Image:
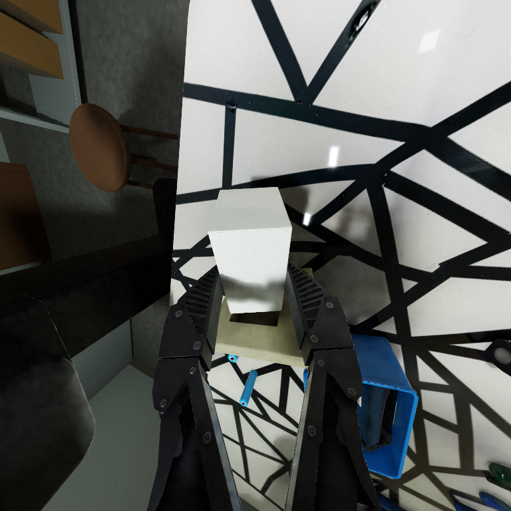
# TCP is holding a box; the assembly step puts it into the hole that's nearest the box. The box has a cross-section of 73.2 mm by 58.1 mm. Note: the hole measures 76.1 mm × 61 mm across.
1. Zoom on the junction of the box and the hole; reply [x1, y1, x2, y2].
[160, 160, 370, 370]
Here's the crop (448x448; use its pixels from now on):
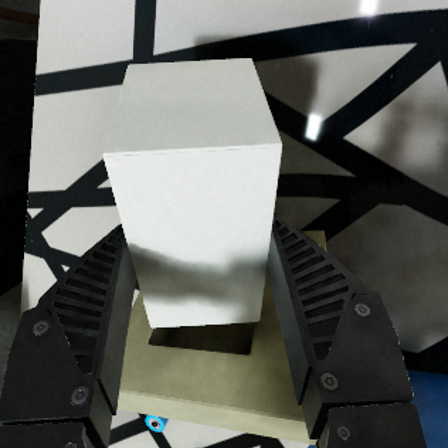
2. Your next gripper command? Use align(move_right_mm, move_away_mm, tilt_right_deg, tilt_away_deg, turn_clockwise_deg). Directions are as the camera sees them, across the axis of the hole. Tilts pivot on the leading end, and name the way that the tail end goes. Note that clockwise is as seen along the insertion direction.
align(-0.2, -2.5, -10, 9, 16)
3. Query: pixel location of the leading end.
(202, 269)
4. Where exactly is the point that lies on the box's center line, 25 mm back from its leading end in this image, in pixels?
(200, 242)
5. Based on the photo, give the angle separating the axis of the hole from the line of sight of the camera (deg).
40.4
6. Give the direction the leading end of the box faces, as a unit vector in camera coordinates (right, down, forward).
[0.04, 0.73, 0.68]
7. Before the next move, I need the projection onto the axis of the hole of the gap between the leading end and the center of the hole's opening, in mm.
20
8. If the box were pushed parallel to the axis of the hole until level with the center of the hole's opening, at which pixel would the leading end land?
(210, 290)
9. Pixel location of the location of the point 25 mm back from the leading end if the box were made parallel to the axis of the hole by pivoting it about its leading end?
(191, 240)
